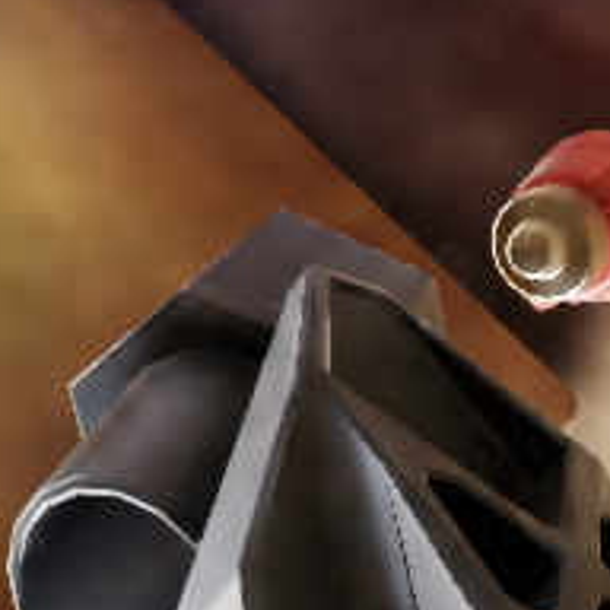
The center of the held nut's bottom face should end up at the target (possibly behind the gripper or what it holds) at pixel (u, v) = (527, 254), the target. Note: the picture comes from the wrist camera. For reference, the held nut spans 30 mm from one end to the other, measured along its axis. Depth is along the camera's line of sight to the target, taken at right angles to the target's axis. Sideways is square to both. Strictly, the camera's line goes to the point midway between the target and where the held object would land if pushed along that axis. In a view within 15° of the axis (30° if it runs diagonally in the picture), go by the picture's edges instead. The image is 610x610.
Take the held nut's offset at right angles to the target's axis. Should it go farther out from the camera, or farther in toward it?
Farther in toward the camera, 4.0 mm.
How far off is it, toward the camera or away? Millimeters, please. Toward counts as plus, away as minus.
-4.0 mm
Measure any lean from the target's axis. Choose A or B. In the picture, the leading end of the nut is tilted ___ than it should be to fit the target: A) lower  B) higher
B
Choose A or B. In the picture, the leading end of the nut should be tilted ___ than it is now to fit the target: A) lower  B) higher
A
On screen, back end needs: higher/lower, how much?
Higher, 13°
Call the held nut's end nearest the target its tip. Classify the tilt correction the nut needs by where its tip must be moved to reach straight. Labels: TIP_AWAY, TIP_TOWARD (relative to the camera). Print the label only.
TIP_TOWARD
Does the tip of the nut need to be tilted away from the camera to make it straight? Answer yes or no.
no
